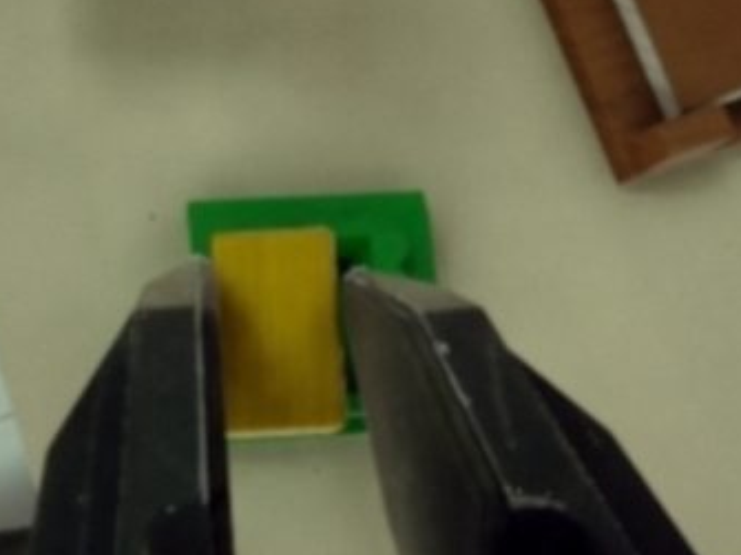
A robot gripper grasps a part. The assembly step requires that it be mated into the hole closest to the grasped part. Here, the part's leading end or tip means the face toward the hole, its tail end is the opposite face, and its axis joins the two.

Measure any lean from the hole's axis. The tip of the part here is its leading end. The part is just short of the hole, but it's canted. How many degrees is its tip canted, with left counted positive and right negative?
-5°
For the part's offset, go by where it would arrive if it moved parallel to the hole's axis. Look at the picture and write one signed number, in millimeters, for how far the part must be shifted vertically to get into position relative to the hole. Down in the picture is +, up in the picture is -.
-8.1 mm
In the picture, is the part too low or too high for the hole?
It's too low in the picture.
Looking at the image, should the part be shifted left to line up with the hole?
No
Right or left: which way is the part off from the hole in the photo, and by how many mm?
Left, 12.7 mm
